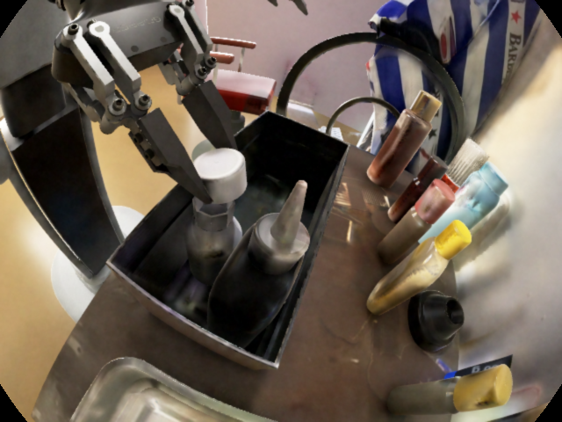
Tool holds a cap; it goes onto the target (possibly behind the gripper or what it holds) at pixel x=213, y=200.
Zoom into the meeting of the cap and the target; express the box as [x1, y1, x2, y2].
[160, 150, 260, 250]
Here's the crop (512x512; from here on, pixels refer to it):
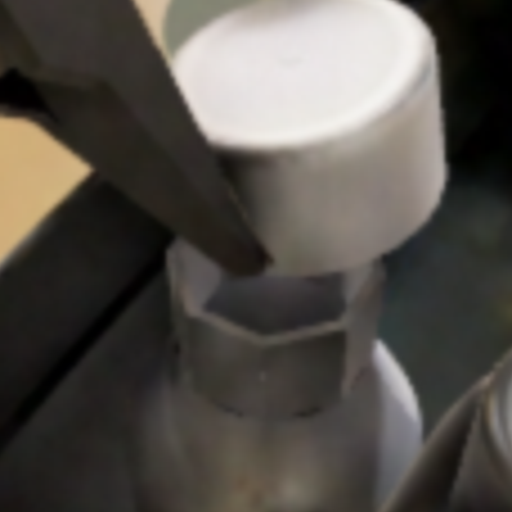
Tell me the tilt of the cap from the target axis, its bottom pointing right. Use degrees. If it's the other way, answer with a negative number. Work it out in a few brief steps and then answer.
Bottom at [317, 185]
10 mm back along its center line: [302, 122]
If it were straight, that would be at [321, 124]
The difference has a component of 19.0 px left
At about 8.38 px/mm, that's 19.0 / 8.38 = 2.3 mm
Its rear end leans asin(2.3 / 10) = 13° that way, so its bottom points right
So: 13
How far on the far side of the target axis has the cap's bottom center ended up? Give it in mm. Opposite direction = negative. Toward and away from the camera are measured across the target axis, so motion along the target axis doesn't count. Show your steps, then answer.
Bottom at [317, 185], target at [273, 259]
Gap along the axis ≈ 6.3 mm
Pushed straight on, it lands at [314, 221]
Its miss has a component of 40.1 px away from the camera
Scale that way ≈ 5.85 px/mm
Offset = 40.1 / 5.85 = 6.9 mm
So: 6.9
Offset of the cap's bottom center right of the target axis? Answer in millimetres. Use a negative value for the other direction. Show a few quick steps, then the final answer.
Bottom at [317, 185], target at [273, 259]
Gap along the axis ≈ 6.3 mm
Pushed straight on, it lands at [314, 221]
Its miss has a component of 39.5 px right
Scale that way ≈ 7.87 px/mm
Offset = 39.5 / 7.87 = 5.0 mm
So: 5.0
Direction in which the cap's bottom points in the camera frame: [0.00, 0.66, 0.75]
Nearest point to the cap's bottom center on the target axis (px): [274, 223]
